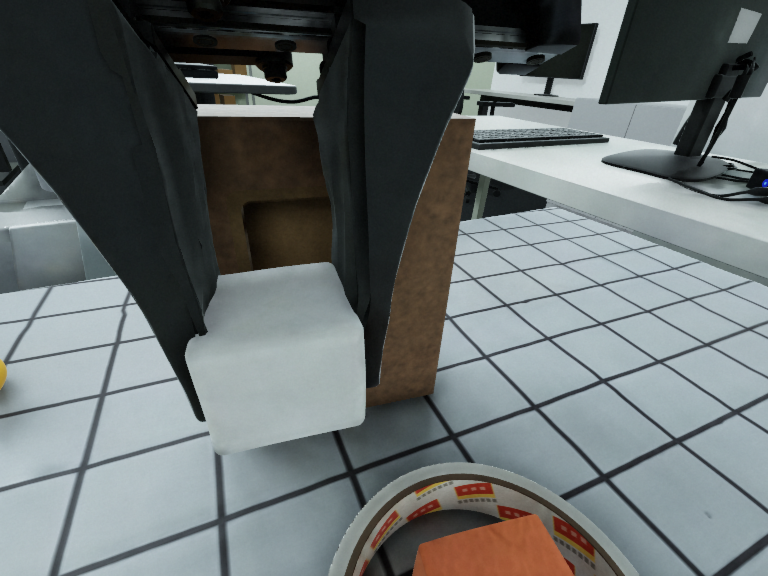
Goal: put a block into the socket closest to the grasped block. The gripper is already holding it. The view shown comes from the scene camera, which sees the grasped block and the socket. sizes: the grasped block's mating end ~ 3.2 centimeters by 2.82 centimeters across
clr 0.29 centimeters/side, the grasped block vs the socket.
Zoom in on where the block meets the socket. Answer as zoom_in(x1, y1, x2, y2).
zoom_in(150, 110, 500, 460)
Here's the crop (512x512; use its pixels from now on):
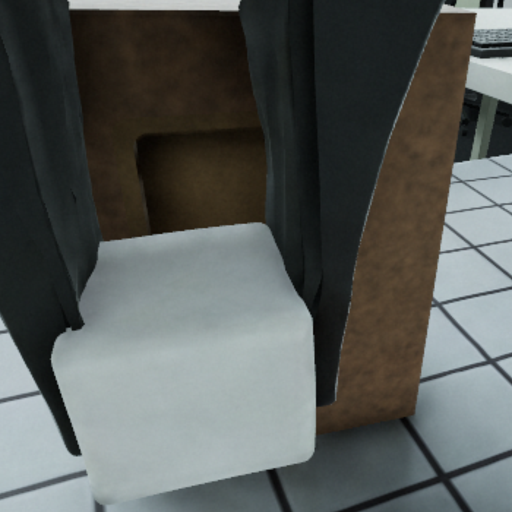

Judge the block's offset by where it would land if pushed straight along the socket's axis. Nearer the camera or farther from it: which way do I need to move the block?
Nearer the camera.

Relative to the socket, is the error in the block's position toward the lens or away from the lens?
Away from the lens

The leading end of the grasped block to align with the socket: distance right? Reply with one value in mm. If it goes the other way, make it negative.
+12

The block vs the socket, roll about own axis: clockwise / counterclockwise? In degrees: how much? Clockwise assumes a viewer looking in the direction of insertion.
Counterclockwise, 1 deg

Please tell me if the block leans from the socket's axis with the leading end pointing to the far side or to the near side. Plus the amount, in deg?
Far side, 3 deg
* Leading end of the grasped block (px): x=188, y=296
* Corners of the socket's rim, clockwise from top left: x=130, y=132, x=311, y=123, x=310, y=255, x=154, y=273
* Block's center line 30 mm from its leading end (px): x=201, y=405
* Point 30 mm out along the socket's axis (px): x=250, y=269
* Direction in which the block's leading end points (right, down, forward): [-0.30, -0.45, 0.84]
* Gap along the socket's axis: 28 mm
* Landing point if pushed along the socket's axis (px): x=181, y=227
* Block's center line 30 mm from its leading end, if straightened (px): x=200, y=416
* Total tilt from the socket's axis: 4 deg
